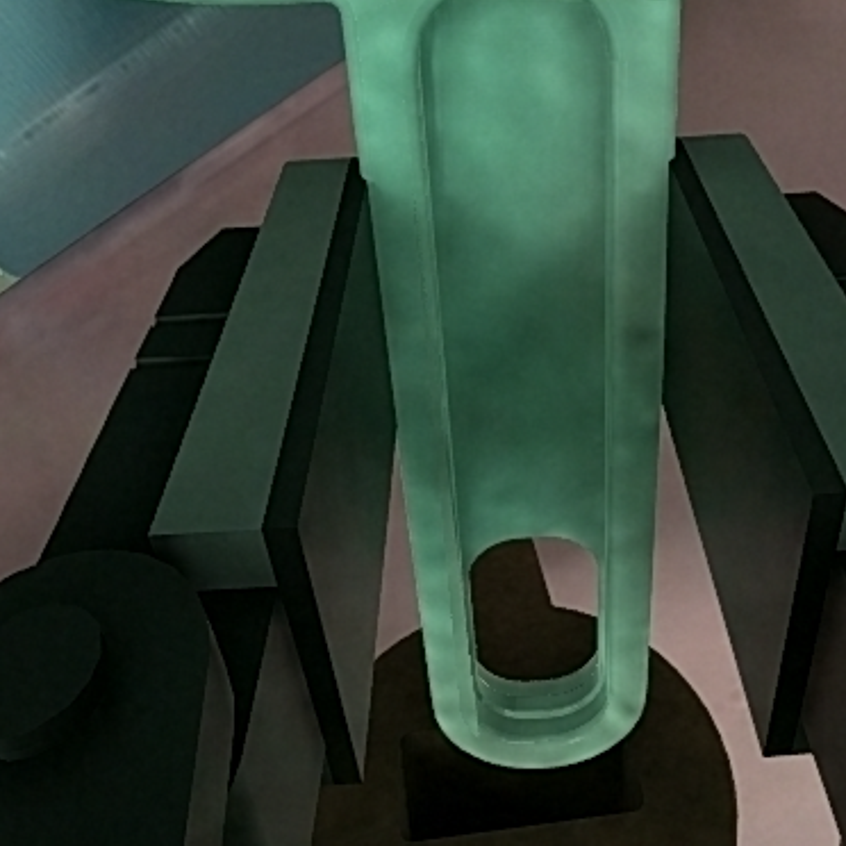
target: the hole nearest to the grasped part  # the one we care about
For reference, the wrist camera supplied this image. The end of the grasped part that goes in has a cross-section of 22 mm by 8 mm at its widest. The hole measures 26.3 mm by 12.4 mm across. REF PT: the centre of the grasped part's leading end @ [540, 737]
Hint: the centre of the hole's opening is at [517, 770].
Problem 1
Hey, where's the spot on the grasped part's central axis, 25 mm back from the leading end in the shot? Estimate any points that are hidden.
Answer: [532, 557]
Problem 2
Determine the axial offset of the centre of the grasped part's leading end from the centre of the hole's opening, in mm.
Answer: 8
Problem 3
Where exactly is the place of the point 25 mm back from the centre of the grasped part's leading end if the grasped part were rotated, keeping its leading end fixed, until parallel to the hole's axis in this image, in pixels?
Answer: [534, 553]
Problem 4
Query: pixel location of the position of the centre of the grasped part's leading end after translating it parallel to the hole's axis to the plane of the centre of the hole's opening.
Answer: [542, 788]
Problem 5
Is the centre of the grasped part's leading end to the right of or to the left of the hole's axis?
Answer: right
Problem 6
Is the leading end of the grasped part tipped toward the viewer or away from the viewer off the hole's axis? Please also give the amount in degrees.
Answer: 1 degree away
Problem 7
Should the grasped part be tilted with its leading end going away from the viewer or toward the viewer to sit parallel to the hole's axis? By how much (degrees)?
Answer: 1 degree toward
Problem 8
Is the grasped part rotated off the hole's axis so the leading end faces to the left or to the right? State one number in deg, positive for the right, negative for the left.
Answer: 0
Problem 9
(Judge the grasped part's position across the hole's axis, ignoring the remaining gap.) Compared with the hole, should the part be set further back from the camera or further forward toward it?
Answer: Further back
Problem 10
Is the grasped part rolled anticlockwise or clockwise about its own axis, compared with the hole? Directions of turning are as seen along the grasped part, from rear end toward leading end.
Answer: clockwise
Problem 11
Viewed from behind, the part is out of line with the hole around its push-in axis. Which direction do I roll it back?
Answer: Counterclockwise
